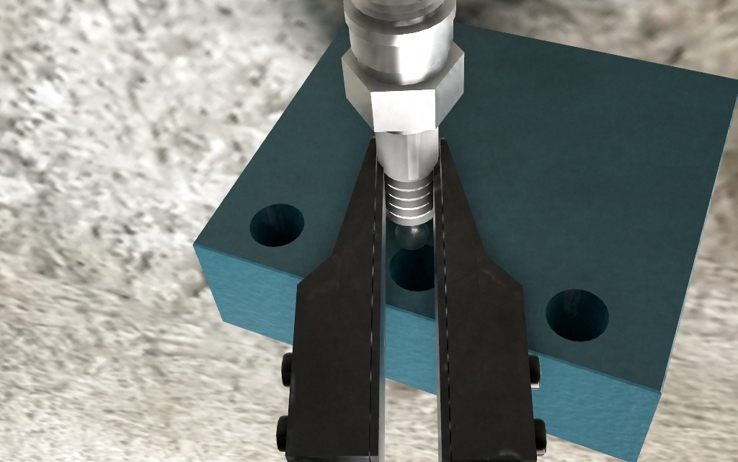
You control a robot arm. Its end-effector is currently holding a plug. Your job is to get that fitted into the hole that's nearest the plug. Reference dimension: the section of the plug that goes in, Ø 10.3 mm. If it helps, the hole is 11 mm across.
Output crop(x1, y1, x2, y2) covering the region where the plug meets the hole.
crop(310, 60, 560, 310)
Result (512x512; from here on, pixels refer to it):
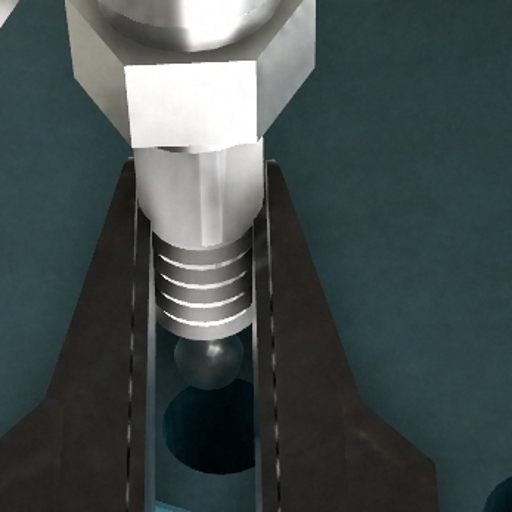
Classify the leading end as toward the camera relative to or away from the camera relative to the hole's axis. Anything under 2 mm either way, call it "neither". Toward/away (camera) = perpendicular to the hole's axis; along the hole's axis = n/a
away
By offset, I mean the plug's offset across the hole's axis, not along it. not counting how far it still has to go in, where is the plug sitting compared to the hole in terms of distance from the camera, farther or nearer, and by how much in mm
farther, 4.8 mm
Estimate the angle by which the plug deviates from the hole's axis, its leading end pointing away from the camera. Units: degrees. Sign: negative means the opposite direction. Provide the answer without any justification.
-0.5
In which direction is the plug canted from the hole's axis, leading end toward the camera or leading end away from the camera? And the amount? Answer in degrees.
toward, 0.5°
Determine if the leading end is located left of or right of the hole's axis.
left
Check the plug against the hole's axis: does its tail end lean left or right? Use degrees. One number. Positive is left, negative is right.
-0.7
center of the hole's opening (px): (222, 424)
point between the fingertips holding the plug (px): (201, 158)
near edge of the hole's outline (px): (225, 474)
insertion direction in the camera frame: [0.09, 0.62, 0.78]
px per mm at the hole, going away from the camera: 8.8
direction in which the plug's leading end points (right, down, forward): [0.07, 0.63, 0.77]
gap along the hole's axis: 2.8 mm
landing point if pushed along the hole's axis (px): (211, 384)
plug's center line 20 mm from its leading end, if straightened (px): (198, 218)
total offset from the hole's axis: 4.8 mm
